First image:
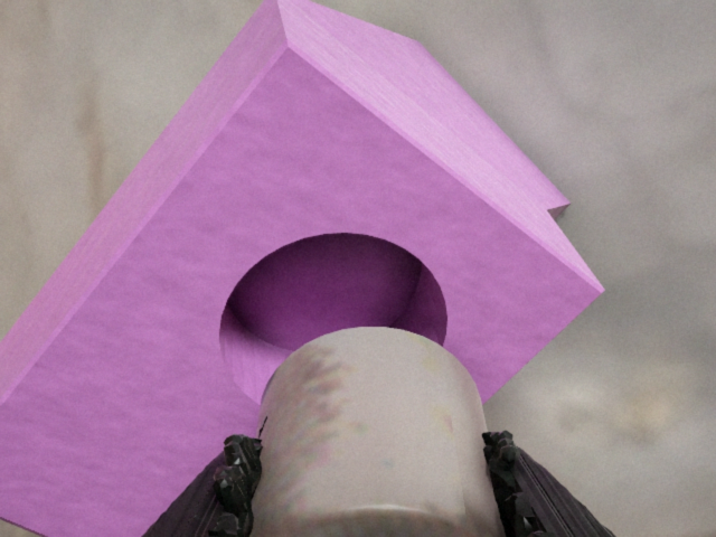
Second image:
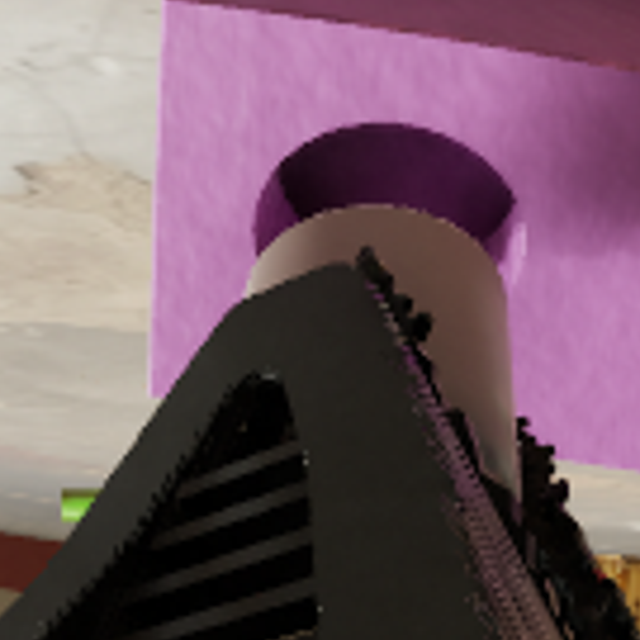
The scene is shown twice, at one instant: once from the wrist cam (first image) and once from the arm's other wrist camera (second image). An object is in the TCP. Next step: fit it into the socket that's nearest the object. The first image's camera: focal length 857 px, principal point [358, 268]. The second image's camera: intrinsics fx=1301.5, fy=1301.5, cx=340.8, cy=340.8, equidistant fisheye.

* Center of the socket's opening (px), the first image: [335, 333]
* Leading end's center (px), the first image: [370, 415]
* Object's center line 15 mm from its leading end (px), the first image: [373, 503]
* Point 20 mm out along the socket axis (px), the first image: [354, 429]
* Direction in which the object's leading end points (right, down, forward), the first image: [-0.01, -0.50, 0.87]
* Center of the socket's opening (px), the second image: [388, 241]
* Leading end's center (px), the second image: [376, 302]
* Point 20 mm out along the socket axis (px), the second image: [372, 349]
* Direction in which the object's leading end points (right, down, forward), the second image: [0.04, -0.71, 0.70]
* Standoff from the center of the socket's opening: 15.8 mm
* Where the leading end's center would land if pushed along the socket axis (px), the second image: [388, 220]
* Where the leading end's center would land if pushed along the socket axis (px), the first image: [353, 342]

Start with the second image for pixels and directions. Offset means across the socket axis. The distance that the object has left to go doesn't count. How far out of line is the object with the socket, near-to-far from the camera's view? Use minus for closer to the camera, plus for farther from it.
-3.0 mm

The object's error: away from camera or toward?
Toward the camera.

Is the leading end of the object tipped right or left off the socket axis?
Left

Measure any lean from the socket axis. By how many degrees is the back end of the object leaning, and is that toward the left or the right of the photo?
4°, toward the right.

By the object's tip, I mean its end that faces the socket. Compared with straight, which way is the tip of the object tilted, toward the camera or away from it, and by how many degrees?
Toward the camera, 6°

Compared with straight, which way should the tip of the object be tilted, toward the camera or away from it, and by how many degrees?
Away from the camera, 6°

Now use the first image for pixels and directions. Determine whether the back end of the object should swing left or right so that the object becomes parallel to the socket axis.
Right

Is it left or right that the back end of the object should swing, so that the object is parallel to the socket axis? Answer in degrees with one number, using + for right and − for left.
+7

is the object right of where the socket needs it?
yes

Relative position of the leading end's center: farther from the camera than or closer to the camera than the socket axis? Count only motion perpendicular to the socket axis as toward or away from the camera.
Farther
